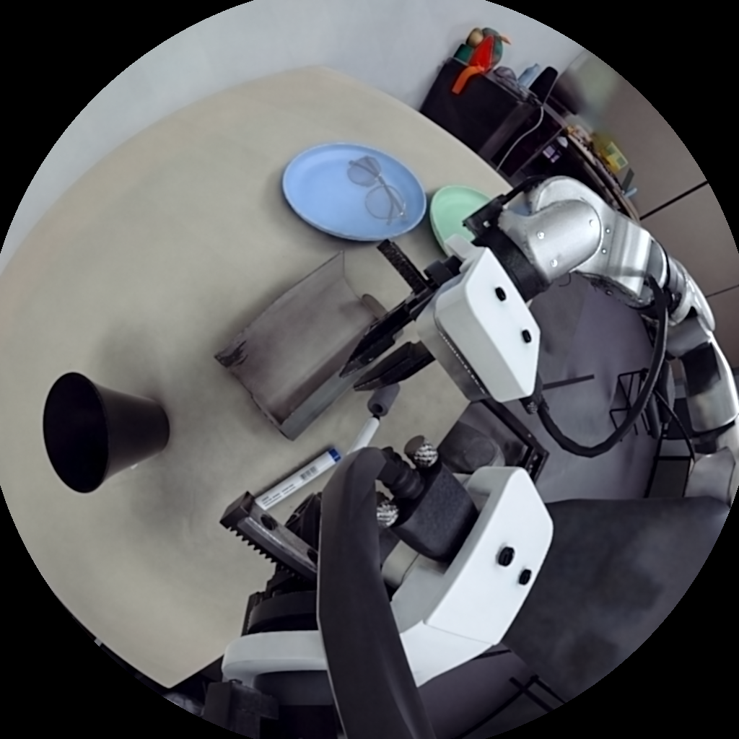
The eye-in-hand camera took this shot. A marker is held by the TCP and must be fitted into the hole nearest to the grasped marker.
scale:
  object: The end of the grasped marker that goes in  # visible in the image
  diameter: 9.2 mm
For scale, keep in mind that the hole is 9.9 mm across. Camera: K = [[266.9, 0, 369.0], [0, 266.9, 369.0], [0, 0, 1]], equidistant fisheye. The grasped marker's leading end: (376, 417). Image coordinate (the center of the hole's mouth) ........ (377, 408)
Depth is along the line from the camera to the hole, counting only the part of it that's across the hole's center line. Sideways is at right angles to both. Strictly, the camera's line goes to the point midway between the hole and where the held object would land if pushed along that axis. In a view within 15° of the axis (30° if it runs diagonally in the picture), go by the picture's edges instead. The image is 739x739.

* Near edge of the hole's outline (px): (379, 404)
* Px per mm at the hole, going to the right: 1.2
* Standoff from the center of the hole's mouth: 6 mm
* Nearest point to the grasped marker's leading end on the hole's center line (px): (374, 412)
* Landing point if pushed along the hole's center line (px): (379, 412)
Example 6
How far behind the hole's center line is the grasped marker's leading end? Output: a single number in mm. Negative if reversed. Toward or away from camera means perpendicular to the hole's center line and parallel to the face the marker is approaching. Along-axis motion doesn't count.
4
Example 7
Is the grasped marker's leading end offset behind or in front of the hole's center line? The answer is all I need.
Behind
